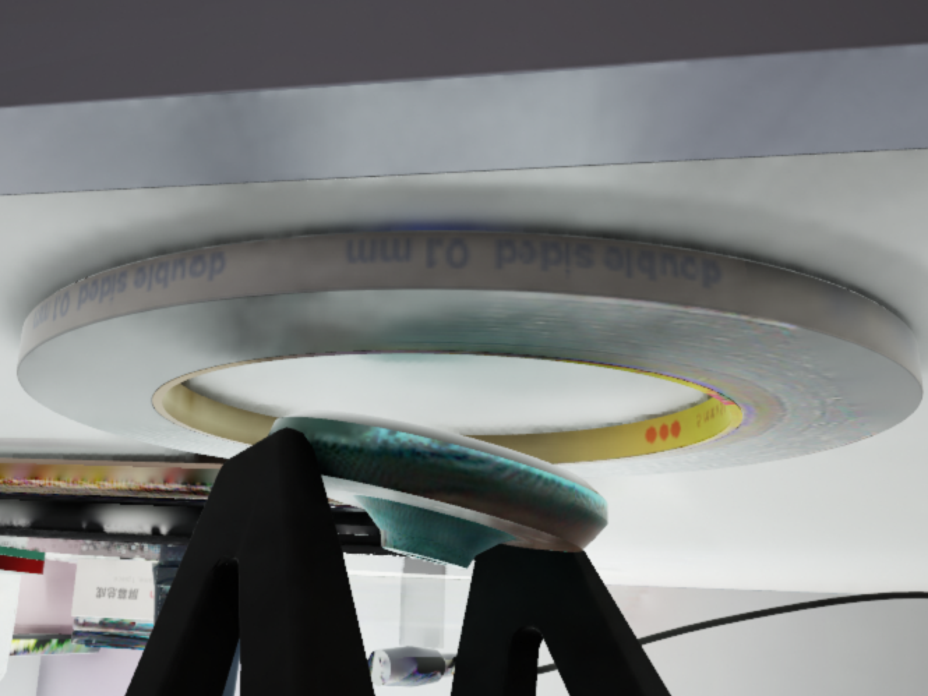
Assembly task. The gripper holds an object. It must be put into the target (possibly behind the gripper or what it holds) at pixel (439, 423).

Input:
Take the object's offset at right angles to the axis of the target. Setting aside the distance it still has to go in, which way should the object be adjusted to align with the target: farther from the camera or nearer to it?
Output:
Farther
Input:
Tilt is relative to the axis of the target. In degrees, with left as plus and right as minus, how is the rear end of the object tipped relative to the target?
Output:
+12°
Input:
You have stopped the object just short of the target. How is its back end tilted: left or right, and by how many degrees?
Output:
Left, 12°
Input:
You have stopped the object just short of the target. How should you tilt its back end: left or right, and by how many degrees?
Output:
Right, 12°
